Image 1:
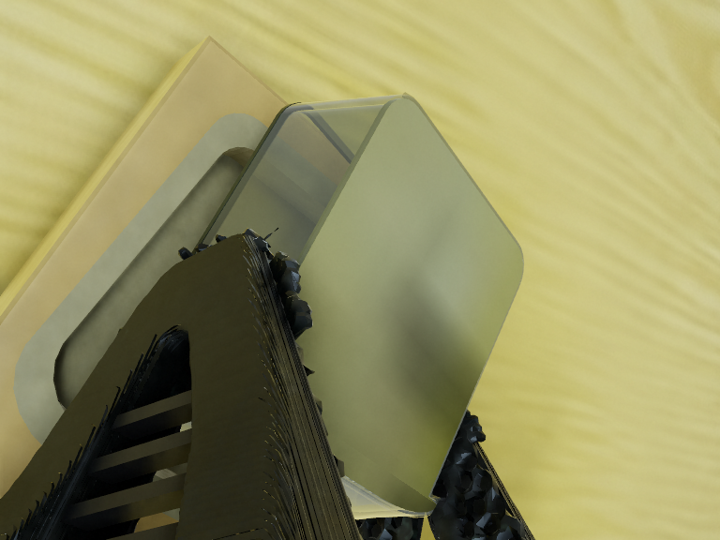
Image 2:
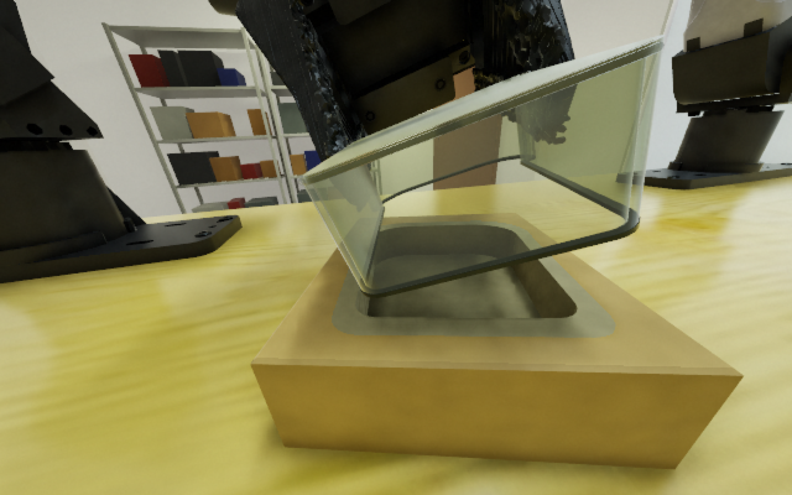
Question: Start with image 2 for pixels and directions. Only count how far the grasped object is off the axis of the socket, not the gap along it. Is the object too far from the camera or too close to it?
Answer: Too close to the camera, by 6.1 mm.
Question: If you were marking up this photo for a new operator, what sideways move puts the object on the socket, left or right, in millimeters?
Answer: Left, 2.4 mm
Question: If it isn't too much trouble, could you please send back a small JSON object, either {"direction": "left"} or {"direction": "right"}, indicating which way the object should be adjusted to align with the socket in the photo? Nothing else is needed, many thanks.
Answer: {"direction": "left"}
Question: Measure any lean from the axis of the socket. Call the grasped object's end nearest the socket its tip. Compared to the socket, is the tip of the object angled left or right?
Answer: Right.
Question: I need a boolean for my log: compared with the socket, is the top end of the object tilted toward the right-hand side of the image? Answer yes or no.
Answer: no
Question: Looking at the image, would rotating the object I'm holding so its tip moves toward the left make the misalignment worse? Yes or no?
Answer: No
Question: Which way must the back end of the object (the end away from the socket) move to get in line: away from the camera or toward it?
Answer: Away from the camera
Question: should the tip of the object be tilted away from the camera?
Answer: no
